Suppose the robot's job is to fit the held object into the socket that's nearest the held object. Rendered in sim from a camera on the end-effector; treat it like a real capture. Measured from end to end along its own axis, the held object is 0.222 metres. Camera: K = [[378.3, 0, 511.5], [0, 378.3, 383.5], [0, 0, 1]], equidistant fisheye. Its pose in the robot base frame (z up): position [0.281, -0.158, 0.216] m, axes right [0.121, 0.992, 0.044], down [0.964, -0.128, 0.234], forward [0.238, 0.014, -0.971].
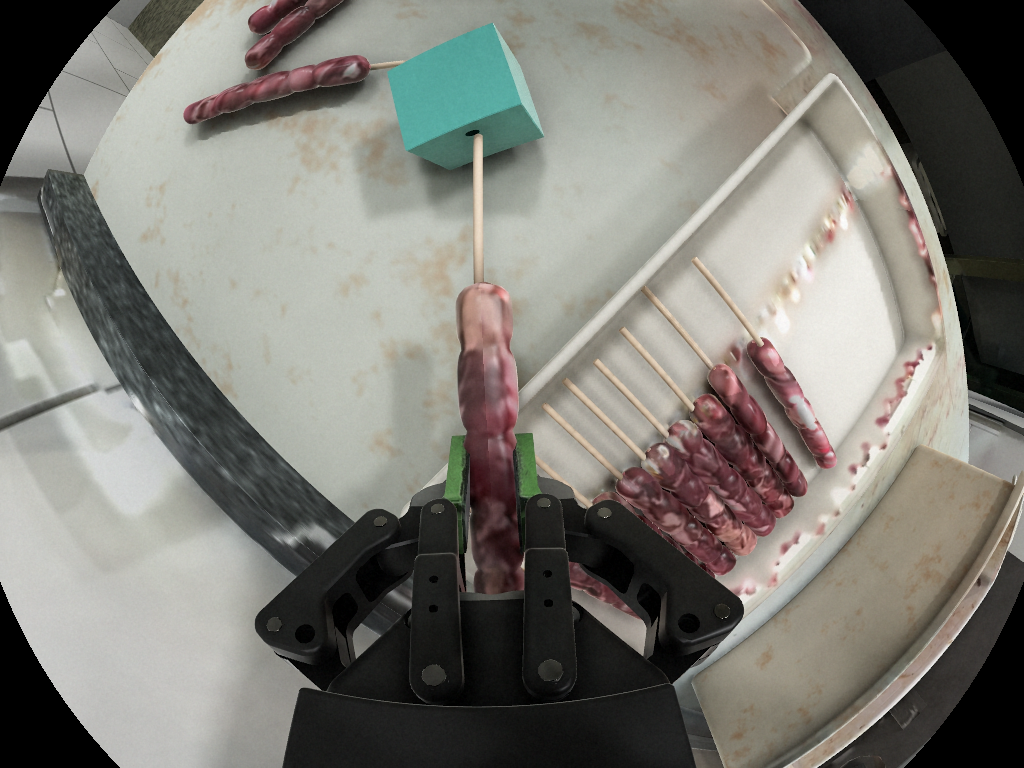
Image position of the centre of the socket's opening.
(472,133)
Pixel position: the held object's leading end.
(478,135)
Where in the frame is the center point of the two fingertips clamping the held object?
(492,456)
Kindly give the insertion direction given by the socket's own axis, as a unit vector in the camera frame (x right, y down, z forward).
[-0.26, -0.94, -0.24]
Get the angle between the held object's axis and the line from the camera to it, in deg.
54 degrees
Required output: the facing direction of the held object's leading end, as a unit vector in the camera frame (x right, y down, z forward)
[-0.05, -1.00, -0.04]
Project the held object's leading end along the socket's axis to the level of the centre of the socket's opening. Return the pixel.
(476,130)
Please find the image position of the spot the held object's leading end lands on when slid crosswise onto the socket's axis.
(474,138)
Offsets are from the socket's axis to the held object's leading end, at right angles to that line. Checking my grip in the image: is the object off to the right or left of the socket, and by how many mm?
Right, 2 mm
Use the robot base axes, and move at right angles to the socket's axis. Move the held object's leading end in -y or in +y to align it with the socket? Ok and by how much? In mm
-y, 2 mm
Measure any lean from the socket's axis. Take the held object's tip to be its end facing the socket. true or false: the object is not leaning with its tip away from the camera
false
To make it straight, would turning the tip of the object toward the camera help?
Yes
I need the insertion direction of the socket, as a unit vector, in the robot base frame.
[-0.99, -0.14, 0.00]
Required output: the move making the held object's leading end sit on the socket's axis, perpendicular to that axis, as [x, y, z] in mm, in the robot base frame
[0.3, -2.0, -1.9]
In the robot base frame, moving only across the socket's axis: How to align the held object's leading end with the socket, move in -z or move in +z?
-z
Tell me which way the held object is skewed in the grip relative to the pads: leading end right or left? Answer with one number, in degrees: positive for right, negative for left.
0
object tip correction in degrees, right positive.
-12
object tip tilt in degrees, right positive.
12
